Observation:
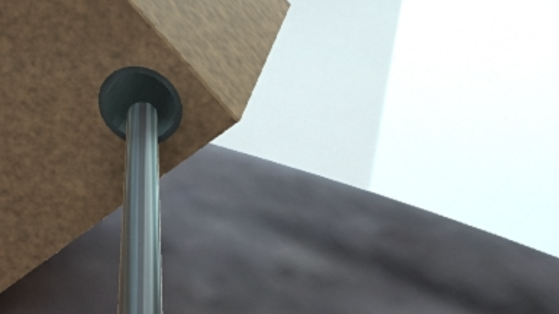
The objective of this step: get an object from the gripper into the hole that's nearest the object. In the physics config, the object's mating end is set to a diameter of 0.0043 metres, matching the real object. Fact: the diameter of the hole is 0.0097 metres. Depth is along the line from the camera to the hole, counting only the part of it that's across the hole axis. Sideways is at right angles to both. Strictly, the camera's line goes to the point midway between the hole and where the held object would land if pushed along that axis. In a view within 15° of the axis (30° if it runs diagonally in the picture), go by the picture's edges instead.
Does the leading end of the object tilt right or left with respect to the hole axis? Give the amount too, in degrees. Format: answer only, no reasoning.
left, 13°
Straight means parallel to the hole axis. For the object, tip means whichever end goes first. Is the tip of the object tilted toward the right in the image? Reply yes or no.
no
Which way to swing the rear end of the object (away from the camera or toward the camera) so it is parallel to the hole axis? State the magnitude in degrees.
away, 7°
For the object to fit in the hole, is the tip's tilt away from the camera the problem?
Yes
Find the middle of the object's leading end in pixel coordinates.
(142, 112)
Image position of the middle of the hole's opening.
(139, 106)
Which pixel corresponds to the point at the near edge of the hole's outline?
(156, 78)
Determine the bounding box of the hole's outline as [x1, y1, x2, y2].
[104, 72, 175, 139]
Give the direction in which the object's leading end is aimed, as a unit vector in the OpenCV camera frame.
[-0.01, -0.51, 0.86]
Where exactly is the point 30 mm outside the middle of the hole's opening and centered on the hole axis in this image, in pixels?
(67, 224)
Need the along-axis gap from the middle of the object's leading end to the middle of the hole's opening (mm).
0.7 mm
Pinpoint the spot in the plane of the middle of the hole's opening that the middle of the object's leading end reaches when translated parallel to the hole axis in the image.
(143, 109)
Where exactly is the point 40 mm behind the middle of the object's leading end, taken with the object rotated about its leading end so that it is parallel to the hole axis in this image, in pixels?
(38, 283)
